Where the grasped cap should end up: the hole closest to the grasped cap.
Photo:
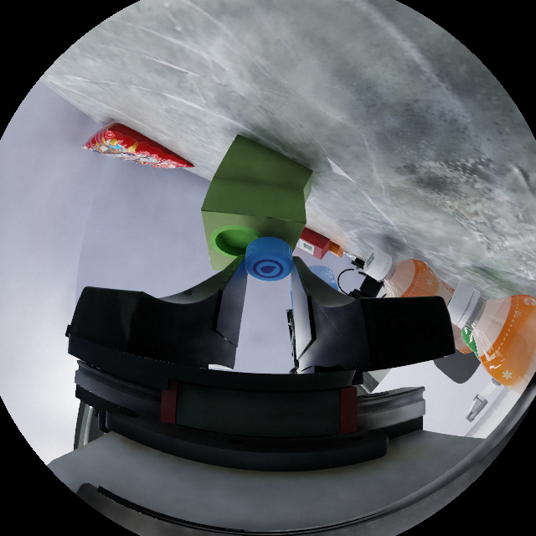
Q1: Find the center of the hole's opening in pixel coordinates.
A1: (238, 244)
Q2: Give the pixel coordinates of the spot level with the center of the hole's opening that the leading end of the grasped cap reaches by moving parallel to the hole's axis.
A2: (269, 247)
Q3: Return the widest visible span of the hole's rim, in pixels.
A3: 47 px
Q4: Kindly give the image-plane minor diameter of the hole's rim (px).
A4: 27 px
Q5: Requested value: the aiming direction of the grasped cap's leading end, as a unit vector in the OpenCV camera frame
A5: [0.05, -0.78, 0.62]
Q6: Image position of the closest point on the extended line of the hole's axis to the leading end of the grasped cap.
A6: (237, 250)
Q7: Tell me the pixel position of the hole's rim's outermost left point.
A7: (215, 242)
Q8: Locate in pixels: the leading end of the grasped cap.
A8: (269, 253)
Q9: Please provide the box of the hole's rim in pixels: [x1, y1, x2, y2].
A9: [215, 229, 261, 256]
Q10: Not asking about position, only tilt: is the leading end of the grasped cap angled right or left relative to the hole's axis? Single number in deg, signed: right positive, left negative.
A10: +1.4
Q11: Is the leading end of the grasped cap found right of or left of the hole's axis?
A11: Right
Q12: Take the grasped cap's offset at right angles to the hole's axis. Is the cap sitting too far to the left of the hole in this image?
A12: No
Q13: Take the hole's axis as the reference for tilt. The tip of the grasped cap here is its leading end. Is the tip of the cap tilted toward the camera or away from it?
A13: away
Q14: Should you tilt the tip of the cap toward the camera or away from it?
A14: toward
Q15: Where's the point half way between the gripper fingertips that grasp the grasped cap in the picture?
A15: (269, 253)
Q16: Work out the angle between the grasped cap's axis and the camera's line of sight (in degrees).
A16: 47.6 degrees
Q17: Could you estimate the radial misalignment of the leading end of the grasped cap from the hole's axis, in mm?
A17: 22.6 mm
